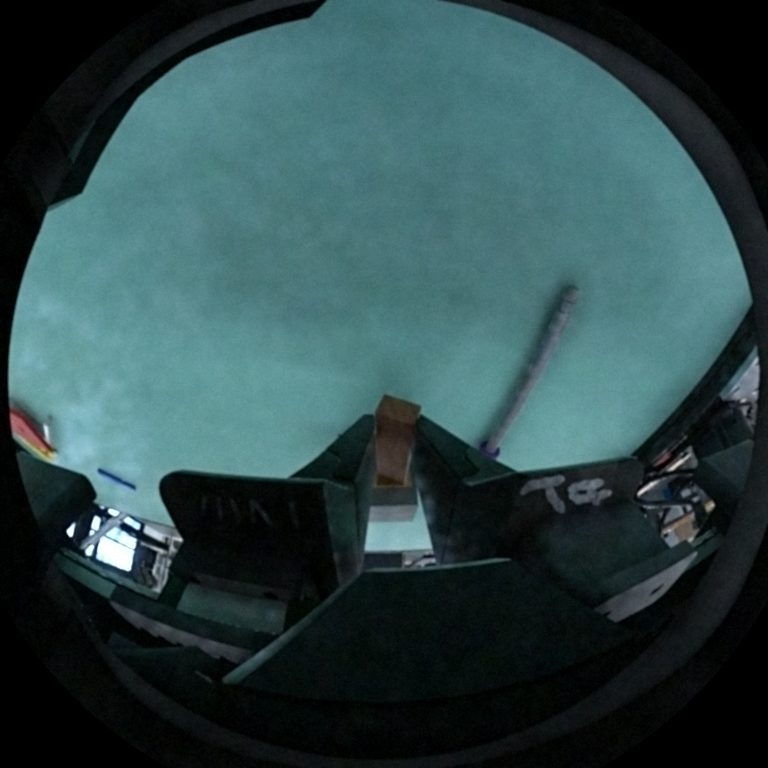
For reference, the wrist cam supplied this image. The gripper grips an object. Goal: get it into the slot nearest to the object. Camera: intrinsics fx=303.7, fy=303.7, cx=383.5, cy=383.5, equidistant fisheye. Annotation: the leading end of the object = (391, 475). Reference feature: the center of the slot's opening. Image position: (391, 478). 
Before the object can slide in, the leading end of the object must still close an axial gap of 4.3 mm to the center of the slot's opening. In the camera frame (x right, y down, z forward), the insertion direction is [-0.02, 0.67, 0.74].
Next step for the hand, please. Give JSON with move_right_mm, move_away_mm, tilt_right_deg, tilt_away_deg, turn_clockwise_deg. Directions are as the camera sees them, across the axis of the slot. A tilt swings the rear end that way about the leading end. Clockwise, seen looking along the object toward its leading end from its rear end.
{"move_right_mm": 0.0, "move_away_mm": 0.4, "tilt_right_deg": 0, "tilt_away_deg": 0, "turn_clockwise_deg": -23}
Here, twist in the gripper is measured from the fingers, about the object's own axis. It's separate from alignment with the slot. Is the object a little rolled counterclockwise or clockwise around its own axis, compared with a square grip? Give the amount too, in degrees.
clockwise, 23 degrees
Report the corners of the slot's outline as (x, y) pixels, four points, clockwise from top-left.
(375, 471), (406, 471), (407, 485), (375, 485)
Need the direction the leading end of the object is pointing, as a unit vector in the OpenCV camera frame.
[-0.02, 0.67, 0.74]
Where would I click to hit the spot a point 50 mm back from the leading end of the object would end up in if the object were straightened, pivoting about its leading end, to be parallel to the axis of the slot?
(398, 415)
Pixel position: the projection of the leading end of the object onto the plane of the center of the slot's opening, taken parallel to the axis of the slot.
(391, 479)
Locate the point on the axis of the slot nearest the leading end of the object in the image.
(391, 474)
